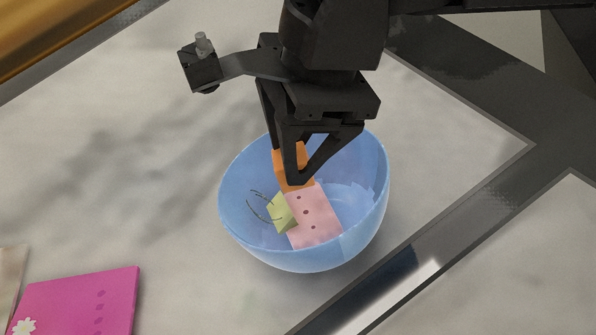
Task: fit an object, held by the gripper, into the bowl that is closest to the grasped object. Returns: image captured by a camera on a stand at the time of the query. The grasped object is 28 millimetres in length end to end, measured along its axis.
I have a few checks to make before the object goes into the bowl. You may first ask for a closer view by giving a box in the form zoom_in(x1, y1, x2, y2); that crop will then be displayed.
zoom_in(130, 0, 450, 320)
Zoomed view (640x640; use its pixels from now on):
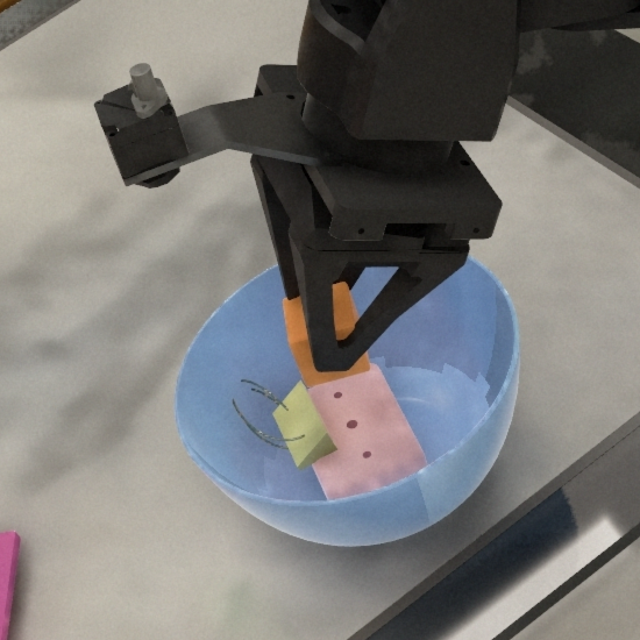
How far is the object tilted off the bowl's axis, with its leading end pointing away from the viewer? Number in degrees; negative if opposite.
0
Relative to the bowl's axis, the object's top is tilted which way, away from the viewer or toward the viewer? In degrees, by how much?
0°
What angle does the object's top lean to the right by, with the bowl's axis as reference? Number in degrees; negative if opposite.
1
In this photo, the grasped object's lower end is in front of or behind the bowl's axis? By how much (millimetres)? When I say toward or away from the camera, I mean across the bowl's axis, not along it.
Behind, 1.2 mm
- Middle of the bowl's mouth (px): (342, 360)
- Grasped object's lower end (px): (335, 357)
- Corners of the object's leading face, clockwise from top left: (299, 342), (362, 325), (371, 371), (306, 389)
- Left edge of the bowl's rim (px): (181, 426)
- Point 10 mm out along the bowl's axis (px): (335, 344)
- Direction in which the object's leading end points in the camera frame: [0.25, 0.67, 0.69]
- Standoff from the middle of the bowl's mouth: 2.1 mm
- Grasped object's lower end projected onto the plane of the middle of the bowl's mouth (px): (336, 360)
